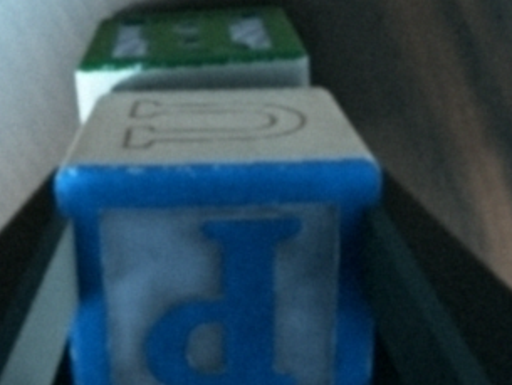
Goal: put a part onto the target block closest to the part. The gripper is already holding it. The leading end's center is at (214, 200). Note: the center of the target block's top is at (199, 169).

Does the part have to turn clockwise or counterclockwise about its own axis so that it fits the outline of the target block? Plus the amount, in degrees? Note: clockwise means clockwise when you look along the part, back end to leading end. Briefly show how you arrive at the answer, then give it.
Across its leading end, its midline runs from (99, 202) to (329, 196)
Matched to the target block, that would run from (99, 207) to (329, 191)
So it's rolled about 3° clockwise
Final answer: counterclockwise, 3°
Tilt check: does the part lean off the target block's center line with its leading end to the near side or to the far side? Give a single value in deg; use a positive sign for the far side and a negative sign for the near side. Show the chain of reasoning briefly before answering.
If it were straight, the part would be seen about 26° from end-on
It's seen about 21° from end-on
Its back end leans 26 - 21 = 5° to the near side, so its leading end points to the far side
Final answer: 5
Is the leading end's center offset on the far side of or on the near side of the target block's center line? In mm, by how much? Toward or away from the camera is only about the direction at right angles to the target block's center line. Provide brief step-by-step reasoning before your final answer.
Leading end at (214, 200), target block at (199, 169)
Gap along the axis ≈ 2.8 mm
Pushed straight on, it lands at (213, 191)
Its miss has a component of 22.7 px to the far side
Scale that way ≈ 6.76 px/mm
Offset = 22.7 / 6.76 = 3.4 mm
Final answer: far side, 3.4 mm
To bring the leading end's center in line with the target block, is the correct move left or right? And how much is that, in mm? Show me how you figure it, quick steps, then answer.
Leading end at (214, 200), target block at (199, 169)
Gap along the axis ≈ 2.8 mm
Pushed straight on, it lands at (213, 191)
Its miss has a component of 13.6 px right
Scale that way ≈ 7.46 px/mm
Offset = 13.6 / 7.46 = 1.8 mm
Final answer: left, 1.8 mm
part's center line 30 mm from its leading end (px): (221, 310)
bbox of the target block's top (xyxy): [74, 51, 313, 274]
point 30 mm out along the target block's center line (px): (203, 287)
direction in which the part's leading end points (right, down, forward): [-0.04, -0.11, 0.99]
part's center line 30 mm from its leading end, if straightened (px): (225, 329)
